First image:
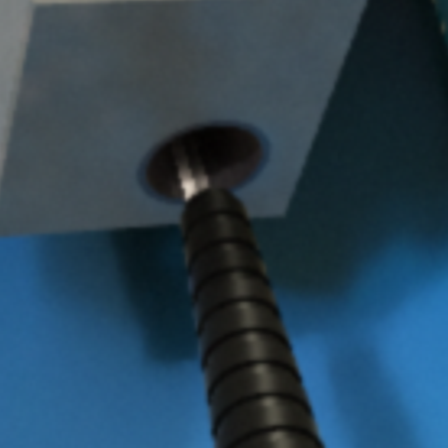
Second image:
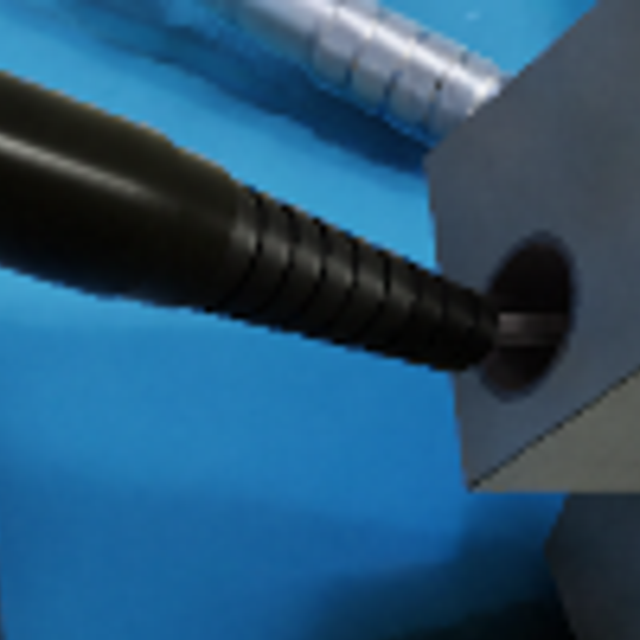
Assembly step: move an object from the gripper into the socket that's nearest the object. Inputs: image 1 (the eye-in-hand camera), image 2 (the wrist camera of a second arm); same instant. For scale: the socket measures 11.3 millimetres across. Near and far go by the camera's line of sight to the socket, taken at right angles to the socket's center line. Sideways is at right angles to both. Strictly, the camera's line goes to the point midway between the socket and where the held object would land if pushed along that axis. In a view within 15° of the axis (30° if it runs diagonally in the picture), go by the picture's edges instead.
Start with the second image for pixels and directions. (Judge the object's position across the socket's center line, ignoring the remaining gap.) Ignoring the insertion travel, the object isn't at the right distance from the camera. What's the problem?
It's too far from the camera.

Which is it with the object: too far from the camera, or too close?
Too far from the camera, 2 mm.

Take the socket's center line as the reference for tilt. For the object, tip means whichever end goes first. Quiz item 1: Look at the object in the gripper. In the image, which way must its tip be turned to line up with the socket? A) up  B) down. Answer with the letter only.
A

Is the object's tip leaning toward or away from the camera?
It's leaning away from the camera.

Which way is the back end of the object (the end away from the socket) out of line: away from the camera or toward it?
Toward it

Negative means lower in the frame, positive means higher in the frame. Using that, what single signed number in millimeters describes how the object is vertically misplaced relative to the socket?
-2 mm

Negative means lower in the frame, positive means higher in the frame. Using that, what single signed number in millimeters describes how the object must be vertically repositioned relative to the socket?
+2 mm
